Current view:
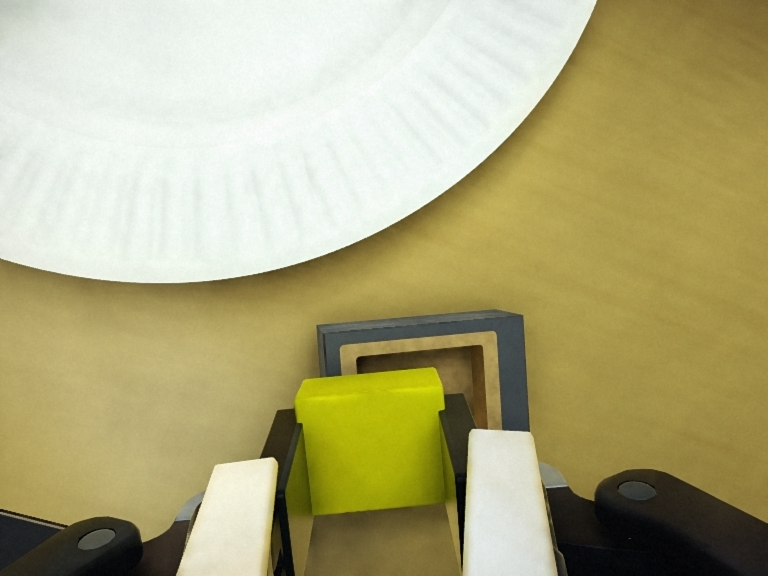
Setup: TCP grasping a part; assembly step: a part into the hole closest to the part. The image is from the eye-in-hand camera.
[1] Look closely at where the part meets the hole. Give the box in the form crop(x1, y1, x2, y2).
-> crop(110, 206, 480, 576)
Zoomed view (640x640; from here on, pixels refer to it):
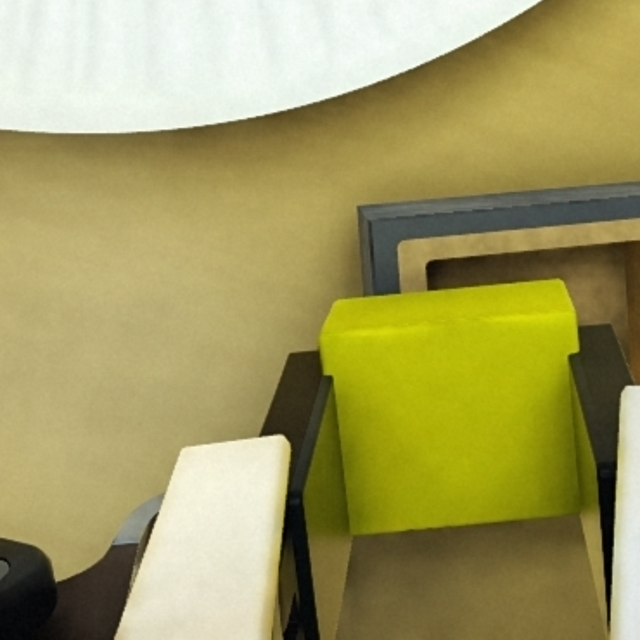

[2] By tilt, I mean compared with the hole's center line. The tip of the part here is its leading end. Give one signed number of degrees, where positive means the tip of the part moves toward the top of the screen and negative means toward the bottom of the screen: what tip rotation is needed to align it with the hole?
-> -3

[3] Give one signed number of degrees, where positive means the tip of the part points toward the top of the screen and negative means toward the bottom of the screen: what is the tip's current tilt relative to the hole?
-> 3

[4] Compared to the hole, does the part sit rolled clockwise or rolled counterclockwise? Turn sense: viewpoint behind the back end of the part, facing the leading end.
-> Counterclockwise

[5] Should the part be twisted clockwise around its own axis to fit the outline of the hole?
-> Yes

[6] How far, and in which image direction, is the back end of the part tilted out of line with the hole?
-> 10° to the left

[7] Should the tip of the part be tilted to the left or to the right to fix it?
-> The tip should be tilted to the left.

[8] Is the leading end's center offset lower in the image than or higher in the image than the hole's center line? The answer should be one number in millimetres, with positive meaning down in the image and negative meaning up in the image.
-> +3.9

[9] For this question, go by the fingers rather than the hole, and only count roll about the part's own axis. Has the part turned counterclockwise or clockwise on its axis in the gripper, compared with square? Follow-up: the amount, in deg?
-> 0°
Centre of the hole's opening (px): (543, 342)
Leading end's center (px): (457, 380)
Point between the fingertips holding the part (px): (459, 408)
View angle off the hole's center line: 19°
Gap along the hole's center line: 4.0 mm
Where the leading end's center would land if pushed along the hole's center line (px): (452, 373)
